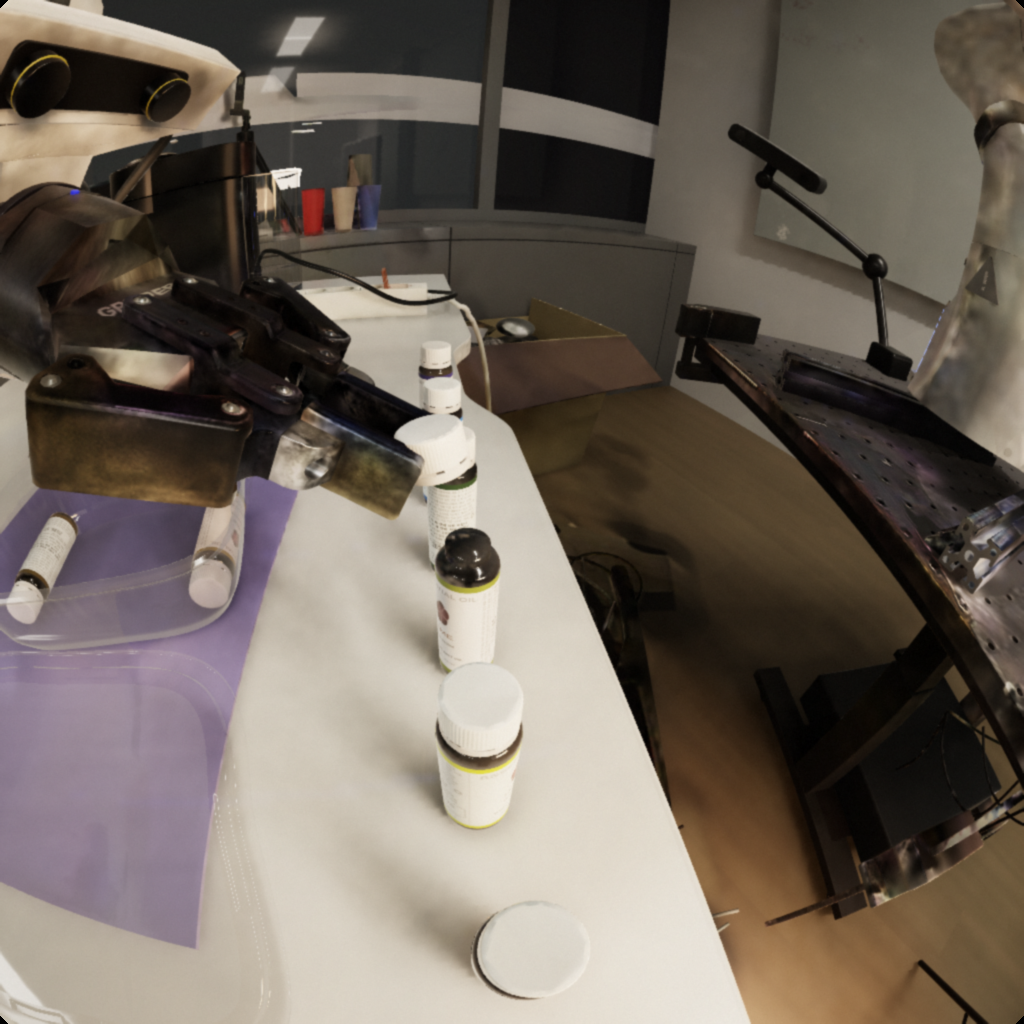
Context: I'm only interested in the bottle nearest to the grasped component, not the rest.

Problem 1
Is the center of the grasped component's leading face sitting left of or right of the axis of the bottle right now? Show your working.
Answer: Bottom at (437, 467), bottle at (467, 542)
Gap along the axis ≈ 30.6 mm
Pushed straight on, it lands at (438, 543)
Its miss has a component of 29.3 px left
Scale that way ≈ 2.89 px/mm
Offset = 29.3 / 2.89 = 10.1 mm
Answer: left

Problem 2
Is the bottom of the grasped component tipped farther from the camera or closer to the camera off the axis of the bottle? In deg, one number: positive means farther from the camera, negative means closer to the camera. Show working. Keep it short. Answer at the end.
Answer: Bottom at (437, 467)
10 mm back along its center line: (429, 439)
If it were straight, that would be at (436, 439)
The difference has a component of 0.8 px farther from the camera
At about 1.6 px/mm, that's 0.8 / 1.6 = 0.5 mm
Its back end leans asin(0.5 / 10) = 3° that way, so its bottom points closer to the camera
Answer: -3

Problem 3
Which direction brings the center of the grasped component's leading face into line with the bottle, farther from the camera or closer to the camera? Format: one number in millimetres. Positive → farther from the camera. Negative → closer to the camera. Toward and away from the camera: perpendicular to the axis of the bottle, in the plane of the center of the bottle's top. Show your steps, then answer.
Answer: Bottom at (437, 467), bottle at (467, 542)
Gap along the axis ≈ 30.6 mm
Pushed straight on, it lands at (438, 543)
Its miss has a component of 1.5 px closer to the camera
Scale that way ≈ 1.87 px/mm
Offset = 1.5 / 1.87 = 0.8 mm
Answer: +0.8

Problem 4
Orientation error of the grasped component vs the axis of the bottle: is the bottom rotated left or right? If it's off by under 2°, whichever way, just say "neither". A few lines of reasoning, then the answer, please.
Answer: Bottom at (437, 467)
10 mm back along its center line: (429, 439)
If it were straight, that would be at (436, 439)
The difference has a component of 7.1 px left
At about 3.34 px/mm, that's 7.1 / 3.34 = 2.1 mm
Its back end leans asin(2.1 / 10) = 12° that way, so its bottom points right
Answer: right

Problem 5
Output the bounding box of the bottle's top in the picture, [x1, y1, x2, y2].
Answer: [444, 527, 491, 557]

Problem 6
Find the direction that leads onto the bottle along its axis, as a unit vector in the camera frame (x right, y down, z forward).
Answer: [-0.07, 0.80, 0.60]

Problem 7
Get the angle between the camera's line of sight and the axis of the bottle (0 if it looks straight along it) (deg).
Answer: 50

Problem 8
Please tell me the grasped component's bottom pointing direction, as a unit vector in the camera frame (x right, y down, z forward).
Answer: [0.15, 0.81, 0.56]
